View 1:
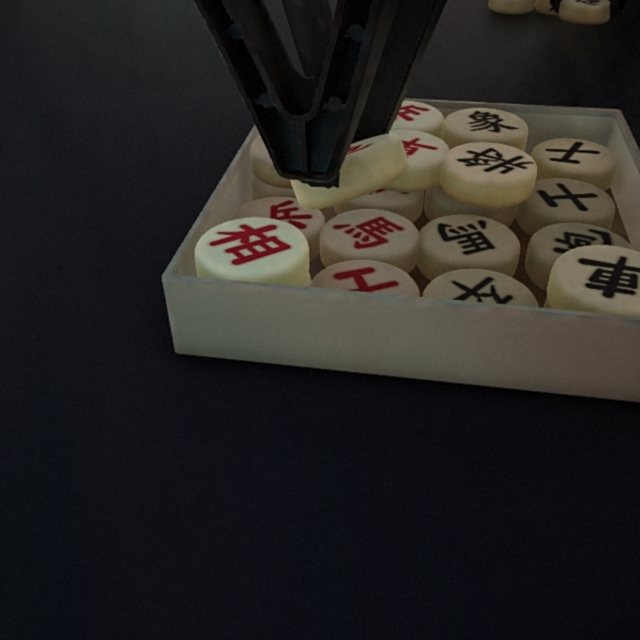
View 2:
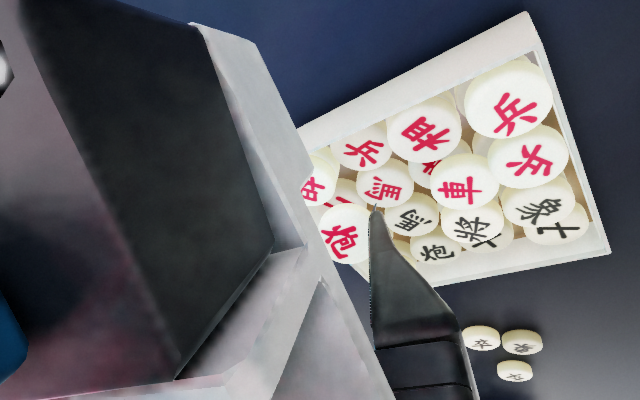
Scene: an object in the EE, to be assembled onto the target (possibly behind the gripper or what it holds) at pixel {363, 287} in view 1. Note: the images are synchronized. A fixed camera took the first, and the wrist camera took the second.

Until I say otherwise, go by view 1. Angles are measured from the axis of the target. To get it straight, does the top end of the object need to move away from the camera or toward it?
Toward

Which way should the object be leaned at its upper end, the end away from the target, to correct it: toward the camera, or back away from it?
Toward the camera

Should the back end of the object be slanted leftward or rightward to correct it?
It should be slanted rightward.

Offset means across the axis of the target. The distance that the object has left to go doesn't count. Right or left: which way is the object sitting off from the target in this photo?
left

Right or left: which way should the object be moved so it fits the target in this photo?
right

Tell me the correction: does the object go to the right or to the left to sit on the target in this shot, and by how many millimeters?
To the right, 2.5 millimeters

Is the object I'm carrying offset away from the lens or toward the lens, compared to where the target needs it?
It's offset away from the lens.

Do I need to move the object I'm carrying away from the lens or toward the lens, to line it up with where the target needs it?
I need to move it toward the lens.
